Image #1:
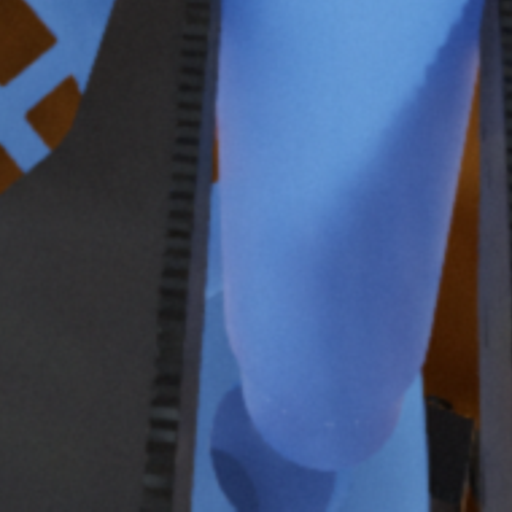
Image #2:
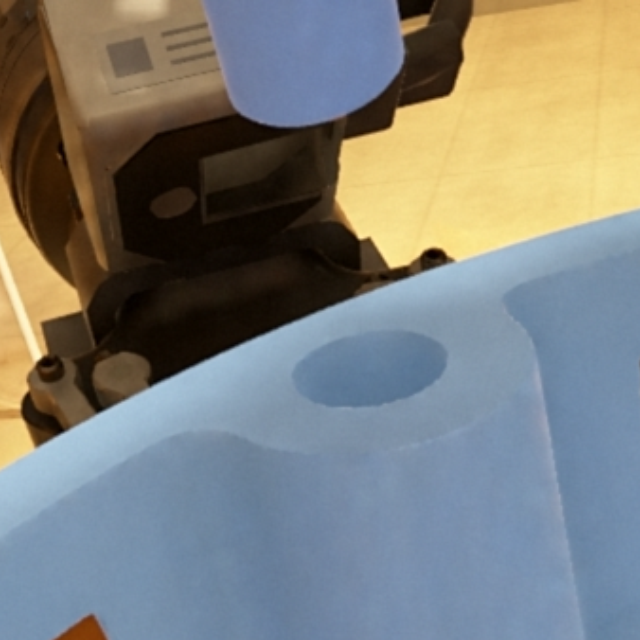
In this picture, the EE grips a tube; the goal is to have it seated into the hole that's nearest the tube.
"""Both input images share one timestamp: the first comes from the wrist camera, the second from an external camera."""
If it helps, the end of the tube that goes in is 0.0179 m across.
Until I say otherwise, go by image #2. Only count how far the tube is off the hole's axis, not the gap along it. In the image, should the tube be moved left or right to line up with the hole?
Right
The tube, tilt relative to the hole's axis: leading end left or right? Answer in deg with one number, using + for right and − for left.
+4
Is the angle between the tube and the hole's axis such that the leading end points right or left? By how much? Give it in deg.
right, 4°
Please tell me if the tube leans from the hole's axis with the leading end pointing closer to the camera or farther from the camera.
farther
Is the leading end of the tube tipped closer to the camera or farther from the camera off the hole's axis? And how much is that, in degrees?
farther, 13°
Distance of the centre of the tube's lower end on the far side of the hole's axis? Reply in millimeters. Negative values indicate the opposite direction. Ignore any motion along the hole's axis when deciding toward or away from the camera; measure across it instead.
-2.2
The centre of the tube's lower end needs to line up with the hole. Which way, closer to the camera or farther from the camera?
farther
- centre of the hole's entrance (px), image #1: (282, 447)
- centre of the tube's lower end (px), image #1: (321, 383)
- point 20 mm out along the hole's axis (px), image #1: (311, 424)
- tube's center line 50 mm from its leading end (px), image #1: (335, 182)
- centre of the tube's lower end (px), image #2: (317, 81)
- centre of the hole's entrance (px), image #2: (369, 367)
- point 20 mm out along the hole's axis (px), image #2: (346, 203)
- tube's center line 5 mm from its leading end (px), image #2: (306, 33)
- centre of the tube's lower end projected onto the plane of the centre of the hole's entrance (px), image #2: (360, 377)
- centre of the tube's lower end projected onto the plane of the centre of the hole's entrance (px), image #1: (272, 427)
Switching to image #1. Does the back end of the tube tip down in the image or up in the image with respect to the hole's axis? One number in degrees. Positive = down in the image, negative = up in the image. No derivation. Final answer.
-10
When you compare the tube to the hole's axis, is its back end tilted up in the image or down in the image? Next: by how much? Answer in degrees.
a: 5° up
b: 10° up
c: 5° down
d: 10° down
b
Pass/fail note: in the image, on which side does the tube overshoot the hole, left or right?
Left
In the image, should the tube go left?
No
